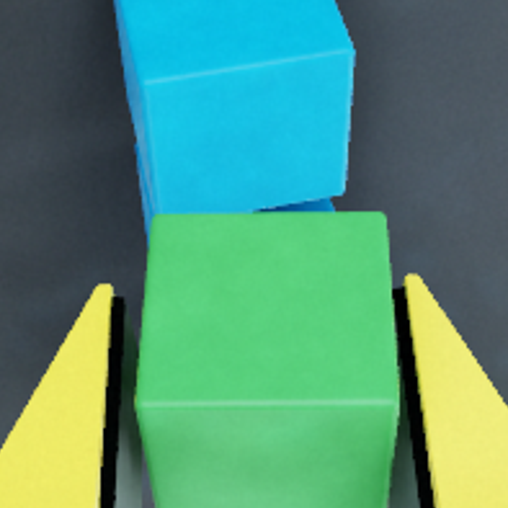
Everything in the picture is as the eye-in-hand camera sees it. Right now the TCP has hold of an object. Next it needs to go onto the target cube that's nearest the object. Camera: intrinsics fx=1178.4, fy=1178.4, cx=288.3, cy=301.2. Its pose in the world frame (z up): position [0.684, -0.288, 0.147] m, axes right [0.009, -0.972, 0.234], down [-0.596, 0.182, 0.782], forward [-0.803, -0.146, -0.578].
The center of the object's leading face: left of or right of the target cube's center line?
Left
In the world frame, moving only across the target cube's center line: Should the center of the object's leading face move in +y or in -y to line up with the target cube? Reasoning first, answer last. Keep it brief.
Move right ≈ 2.9 mm, along [0.18, -0.98, 0.00]
Move away from the camera ≈ -4.6 mm, along [-0.98, -0.18, 0.00]
y: 2.9 × -0.98 + -4.6 × -0.18 = -2.0 mm
Answer: -y
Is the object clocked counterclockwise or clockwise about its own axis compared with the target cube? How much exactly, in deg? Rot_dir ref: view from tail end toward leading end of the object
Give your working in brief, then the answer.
Across its leading end, its midline runs from [161, 283] to [380, 281]
Matched to the target cube, that would run from [161, 282] to [380, 282]
So it's rolled about 1° counterclockwise
Answer: Counterclockwise, 1°
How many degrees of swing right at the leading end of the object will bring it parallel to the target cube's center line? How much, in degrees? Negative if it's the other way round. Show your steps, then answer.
Leading end at [270, 282]
20 mm back along its center line: [270, 405]
If it were straight, that would be at [306, 403]
The difference has a component of 34.8 px left
At about 7.87 px/mm, that's 34.8 / 7.87 = 4.4 mm
Its tail end leans asin(4.4 / 20) = 13° that way, so its leading end points right
Answer: -13
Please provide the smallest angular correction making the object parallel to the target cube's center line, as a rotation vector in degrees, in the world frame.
[13, -1, 0]
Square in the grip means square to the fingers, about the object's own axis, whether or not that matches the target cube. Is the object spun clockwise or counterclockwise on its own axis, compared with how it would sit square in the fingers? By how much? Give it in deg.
0°
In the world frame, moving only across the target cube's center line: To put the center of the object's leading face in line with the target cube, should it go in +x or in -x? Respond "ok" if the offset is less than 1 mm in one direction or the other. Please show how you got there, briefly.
Move right ≈ 2.9 mm, along [0.18, -0.98, 0.00]
Move away from the camera ≈ -4.6 mm, along [-0.98, -0.18, 0.00]
x: 2.9 × 0.18 + -4.6 × -0.98 = 5.0 mm
Answer: +x
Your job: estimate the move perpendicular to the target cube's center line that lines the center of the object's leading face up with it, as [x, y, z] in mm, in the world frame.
[5.0, -2.0, 0.0]
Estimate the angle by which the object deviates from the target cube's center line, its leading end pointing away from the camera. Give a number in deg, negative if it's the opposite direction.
4
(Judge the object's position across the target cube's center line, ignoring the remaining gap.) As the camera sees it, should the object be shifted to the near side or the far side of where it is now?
the near side
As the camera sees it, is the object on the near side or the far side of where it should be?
the far side
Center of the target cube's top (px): [251, 145]
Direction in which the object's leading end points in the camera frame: [-0.01, -0.79, 0.61]
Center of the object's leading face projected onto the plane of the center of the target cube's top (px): [238, 171]
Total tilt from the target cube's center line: 13°
